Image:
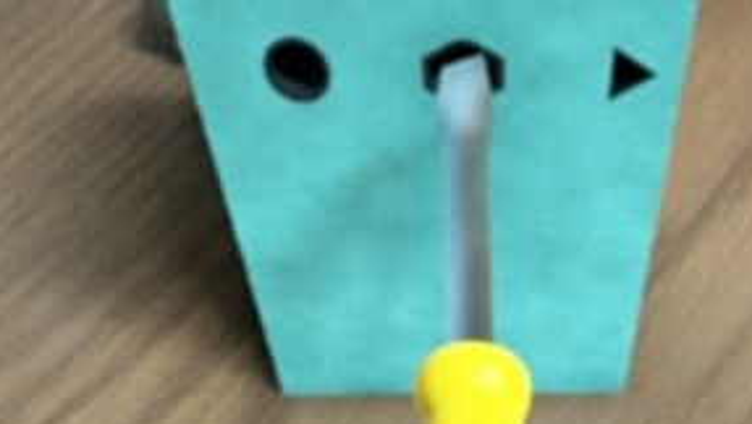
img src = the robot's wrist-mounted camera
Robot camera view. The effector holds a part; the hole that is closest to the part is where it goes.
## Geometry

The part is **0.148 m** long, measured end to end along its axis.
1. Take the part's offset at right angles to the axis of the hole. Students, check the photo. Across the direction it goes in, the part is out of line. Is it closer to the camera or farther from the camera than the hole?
Closer

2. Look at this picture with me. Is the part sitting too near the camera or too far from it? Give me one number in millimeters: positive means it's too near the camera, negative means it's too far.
+7 mm

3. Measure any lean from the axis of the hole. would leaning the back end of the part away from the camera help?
no

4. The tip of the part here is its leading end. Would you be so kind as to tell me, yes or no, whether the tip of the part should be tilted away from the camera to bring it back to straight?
Yes
